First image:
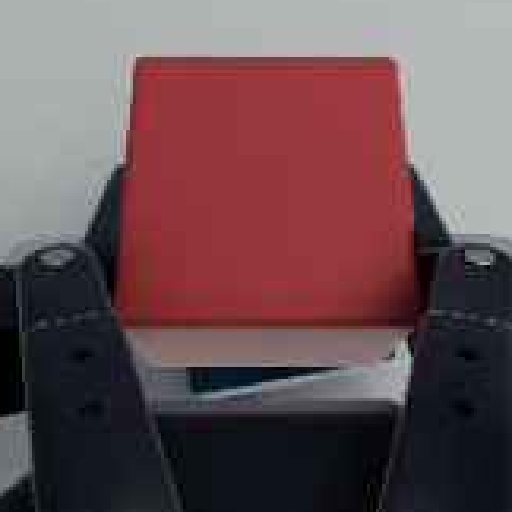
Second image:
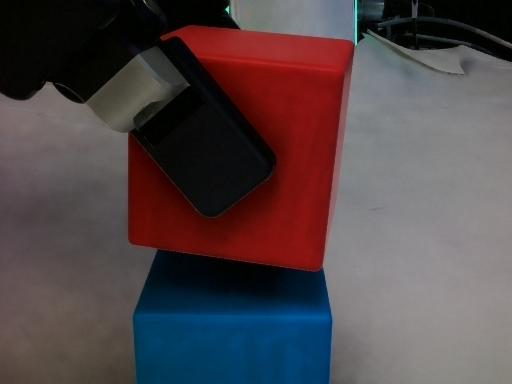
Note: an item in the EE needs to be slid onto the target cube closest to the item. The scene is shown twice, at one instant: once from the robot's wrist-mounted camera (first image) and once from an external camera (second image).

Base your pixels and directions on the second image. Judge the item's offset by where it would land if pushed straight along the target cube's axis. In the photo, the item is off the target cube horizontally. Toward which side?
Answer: The right side
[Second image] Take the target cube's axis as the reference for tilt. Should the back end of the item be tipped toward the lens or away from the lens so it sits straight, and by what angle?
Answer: Away from the lens, 2°
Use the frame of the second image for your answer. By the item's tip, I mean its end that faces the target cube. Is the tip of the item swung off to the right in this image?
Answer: No.
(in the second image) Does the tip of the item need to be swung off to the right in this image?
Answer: Yes.
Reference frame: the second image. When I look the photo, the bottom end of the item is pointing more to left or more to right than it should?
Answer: left
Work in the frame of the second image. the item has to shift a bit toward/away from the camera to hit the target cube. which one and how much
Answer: toward, 2.7 mm
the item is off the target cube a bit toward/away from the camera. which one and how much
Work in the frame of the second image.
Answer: away, 2.7 mm
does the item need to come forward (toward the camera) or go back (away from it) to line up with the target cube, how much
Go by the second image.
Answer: forward, 2.7 mm
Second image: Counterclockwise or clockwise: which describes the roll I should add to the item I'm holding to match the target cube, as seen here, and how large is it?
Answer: Counterclockwise, 9°.
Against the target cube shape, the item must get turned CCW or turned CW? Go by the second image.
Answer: CCW
